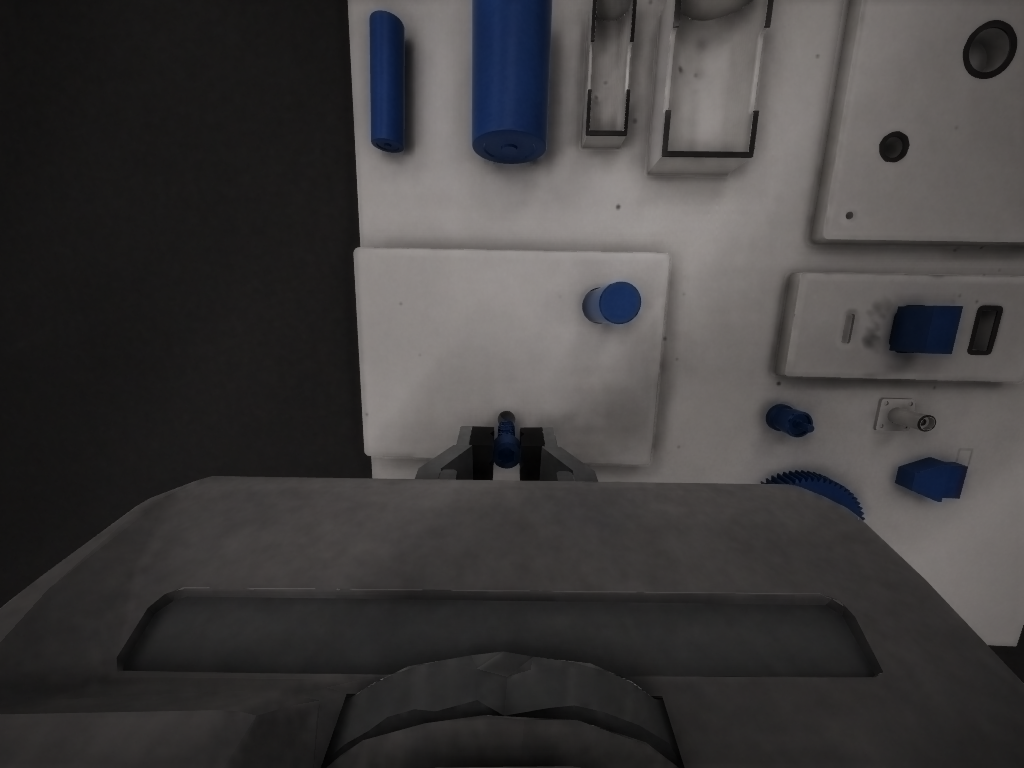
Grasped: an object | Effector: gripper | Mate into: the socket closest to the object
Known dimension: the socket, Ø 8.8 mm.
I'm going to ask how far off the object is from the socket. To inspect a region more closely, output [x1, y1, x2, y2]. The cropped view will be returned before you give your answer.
[470, 350, 570, 450]
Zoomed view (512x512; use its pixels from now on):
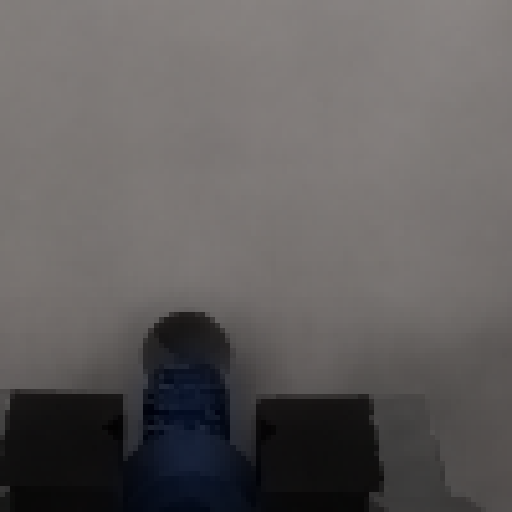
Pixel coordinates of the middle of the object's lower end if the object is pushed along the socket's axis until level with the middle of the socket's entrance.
(190, 377)
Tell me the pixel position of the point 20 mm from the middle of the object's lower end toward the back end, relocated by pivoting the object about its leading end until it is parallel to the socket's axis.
(176, 465)
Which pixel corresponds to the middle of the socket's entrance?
(187, 356)
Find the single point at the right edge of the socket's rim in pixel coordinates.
(231, 363)
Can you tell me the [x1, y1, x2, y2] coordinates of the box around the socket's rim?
[143, 313, 231, 398]
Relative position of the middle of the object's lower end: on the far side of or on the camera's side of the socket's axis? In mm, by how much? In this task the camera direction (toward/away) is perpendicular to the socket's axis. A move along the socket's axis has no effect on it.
far side, 2.1 mm
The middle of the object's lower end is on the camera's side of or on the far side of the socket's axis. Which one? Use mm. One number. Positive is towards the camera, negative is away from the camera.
-2.1
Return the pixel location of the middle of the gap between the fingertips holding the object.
(189, 452)
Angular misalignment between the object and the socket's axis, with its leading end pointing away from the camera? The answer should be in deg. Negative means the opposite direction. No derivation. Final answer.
-7
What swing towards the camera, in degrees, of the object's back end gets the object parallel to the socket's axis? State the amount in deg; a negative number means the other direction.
7
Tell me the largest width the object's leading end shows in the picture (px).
85 px
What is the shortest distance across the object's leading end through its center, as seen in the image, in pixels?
77 px
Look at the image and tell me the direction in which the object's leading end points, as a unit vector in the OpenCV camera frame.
[-0.02, -0.31, 0.95]
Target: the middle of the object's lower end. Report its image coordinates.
(187, 396)
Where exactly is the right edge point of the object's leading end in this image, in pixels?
(229, 401)
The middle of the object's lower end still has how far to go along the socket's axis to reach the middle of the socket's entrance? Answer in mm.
6.4 mm
